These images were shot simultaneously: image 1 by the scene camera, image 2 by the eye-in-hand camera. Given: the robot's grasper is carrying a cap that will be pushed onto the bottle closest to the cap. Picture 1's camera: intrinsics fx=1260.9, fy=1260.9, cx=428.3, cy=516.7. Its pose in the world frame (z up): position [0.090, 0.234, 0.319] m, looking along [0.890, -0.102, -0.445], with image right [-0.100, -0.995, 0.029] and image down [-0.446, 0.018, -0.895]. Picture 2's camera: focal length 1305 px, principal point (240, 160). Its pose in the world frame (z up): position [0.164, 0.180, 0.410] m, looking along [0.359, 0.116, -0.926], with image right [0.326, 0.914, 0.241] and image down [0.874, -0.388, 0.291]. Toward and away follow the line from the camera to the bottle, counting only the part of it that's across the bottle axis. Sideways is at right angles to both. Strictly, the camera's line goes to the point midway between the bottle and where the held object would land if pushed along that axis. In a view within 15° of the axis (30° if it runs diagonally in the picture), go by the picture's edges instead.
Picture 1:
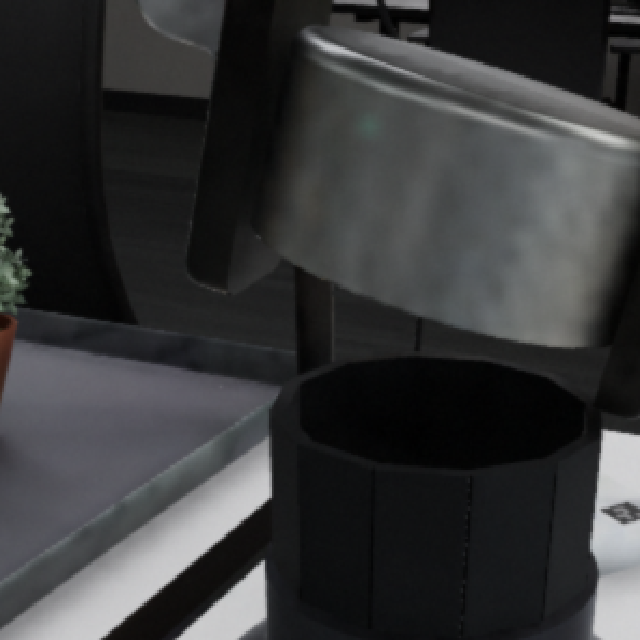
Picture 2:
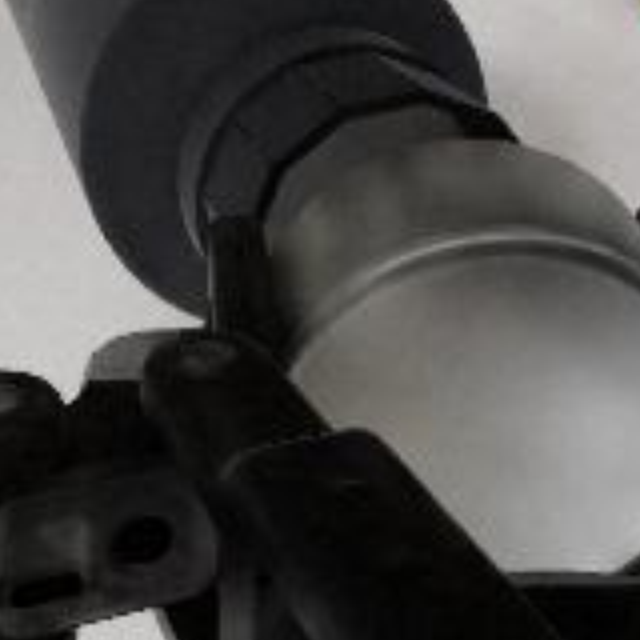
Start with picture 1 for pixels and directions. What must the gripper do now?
Swing the cap's tail end 14° left and 2° towards the camera, pivoting on its leading end. Shift the cap 3.8 mm towards the camera. Then push it straight on.
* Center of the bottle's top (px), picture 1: (438, 405)
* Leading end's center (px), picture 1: (442, 272)
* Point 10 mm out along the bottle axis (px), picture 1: (440, 332)
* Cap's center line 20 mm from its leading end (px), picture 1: (488, 116)
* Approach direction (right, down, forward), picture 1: [-0.03, 0.89, 0.45]
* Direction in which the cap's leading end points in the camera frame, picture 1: [-0.28, 0.88, 0.40]
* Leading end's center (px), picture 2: (456, 327)
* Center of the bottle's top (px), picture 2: (401, 250)
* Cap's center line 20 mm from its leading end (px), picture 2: (485, 421)
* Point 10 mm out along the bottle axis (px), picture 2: (429, 279)
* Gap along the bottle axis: 16.8 mm
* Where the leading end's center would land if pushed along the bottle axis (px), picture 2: (406, 276)
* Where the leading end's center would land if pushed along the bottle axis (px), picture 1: (437, 395)
